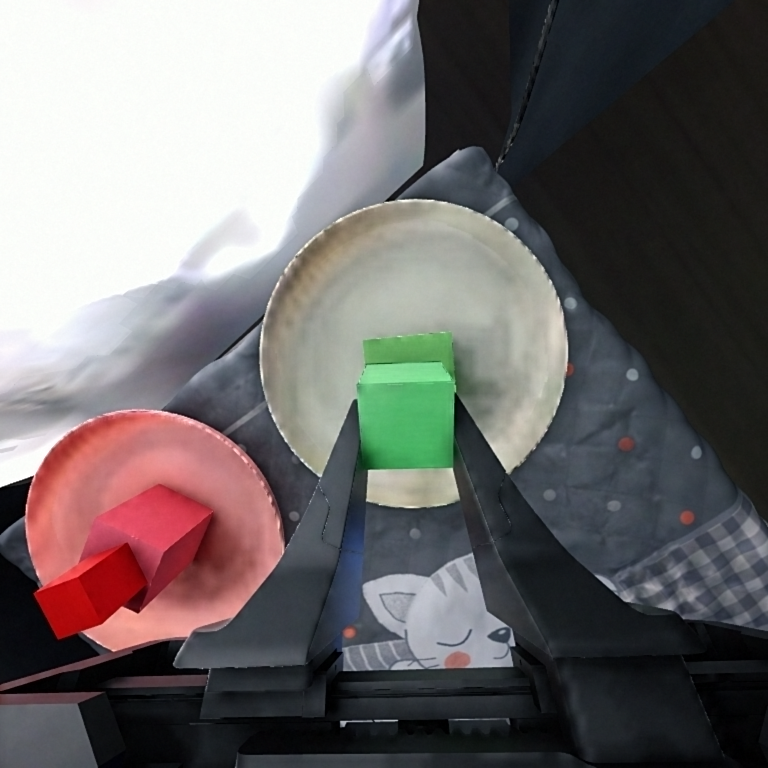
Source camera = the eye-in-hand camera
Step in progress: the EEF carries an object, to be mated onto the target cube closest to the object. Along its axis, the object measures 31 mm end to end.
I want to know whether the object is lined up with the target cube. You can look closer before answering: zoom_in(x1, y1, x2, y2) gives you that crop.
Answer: zoom_in(320, 330, 510, 520)
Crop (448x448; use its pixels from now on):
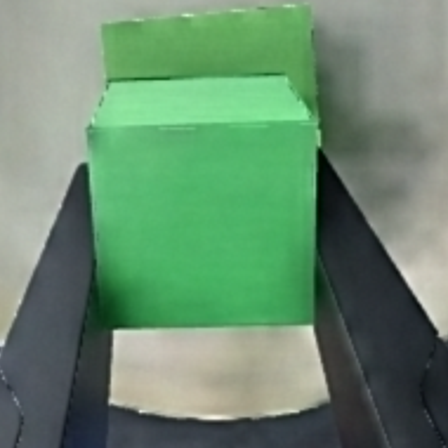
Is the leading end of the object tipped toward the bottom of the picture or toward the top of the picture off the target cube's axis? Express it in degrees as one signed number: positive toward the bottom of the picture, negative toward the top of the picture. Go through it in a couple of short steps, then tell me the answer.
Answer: Leading end at x=198, y=158
30 mm back along its center line: x=204, y=227
If it were straight, that would be at x=198, y=192
The difference has a component of 35.5 px toward the bottom of the picture
At about 7.06 px/mm, that's 35.5 / 7.06 = 5.0 mm
Its tail end leans asin(5.0 / 30) = 10° that way, so its leading end points toward the top of the picture
Answer: -10
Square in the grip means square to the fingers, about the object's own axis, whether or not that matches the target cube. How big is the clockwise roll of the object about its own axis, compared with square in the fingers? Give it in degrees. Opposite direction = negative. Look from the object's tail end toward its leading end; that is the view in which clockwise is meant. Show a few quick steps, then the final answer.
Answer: Across its leading end, its midline runs from x=112, y=161 to x=284, y=156
Square in the fingers, that would run from x=113, y=166 to x=284, y=151
So it's rolled about 3° clockwise
Answer: 3
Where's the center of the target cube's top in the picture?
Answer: x=212, y=118
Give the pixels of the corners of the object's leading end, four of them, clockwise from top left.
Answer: x=107, y=78, x=285, y=71, x=284, y=235, x=117, y=239
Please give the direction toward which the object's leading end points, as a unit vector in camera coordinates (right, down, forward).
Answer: [0.03, -0.27, 0.96]
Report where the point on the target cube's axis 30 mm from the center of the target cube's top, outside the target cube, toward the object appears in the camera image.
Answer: x=216, y=133
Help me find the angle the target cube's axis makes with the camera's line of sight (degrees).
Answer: 6°
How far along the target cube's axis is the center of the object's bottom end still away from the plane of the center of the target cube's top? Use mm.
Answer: Hard to tell from nearly end-on: about 30 to 48 mm. A look from the side would help.
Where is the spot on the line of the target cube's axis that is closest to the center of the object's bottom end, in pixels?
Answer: x=217, y=140
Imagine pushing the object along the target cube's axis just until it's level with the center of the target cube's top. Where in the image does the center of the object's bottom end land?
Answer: x=197, y=132
